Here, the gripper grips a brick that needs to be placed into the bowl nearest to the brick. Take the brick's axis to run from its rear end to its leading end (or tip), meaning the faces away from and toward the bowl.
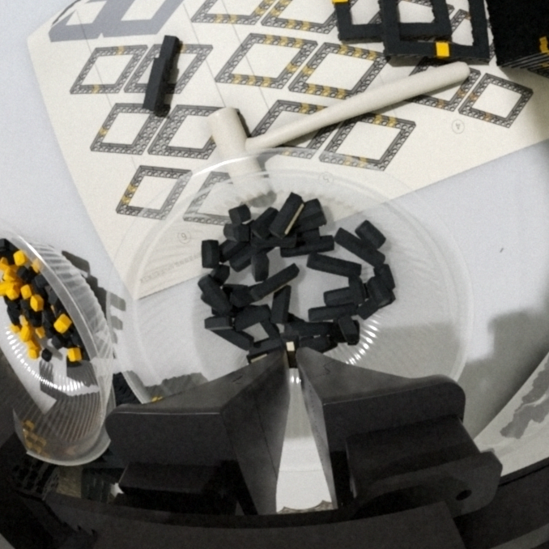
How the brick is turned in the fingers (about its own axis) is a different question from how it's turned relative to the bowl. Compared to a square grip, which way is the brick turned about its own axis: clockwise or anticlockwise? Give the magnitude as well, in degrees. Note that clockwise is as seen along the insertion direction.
1° anticlockwise

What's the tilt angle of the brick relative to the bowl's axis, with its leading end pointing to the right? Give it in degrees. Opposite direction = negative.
0

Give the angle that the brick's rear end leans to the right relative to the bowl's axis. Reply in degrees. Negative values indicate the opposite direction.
0

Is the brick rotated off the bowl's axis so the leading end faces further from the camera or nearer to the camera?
further

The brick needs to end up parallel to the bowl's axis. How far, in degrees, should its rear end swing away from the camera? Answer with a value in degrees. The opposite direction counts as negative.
11

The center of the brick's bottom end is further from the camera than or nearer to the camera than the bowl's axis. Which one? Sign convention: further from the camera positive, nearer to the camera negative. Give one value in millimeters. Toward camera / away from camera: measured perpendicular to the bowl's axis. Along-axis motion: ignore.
-7.0

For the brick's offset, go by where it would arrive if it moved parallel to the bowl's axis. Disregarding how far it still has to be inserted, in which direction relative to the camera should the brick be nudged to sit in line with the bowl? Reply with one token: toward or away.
away

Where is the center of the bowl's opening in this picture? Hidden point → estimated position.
[289, 355]

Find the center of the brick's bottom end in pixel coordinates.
[291, 347]

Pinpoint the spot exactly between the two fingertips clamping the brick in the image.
[293, 357]

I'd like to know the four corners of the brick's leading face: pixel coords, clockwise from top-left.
[279, 331], [298, 329], [304, 362], [285, 364]

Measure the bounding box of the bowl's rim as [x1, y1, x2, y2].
[121, 171, 461, 464]

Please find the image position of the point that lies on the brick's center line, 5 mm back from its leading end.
[291, 352]

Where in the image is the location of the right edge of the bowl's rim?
[456, 353]

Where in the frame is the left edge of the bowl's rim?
[122, 338]

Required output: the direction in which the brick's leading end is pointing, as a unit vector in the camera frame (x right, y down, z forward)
[-0.06, -0.06, 1.00]

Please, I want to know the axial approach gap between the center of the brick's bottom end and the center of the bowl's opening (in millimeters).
4.5

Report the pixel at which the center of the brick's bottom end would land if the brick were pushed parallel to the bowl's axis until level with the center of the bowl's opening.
[292, 341]
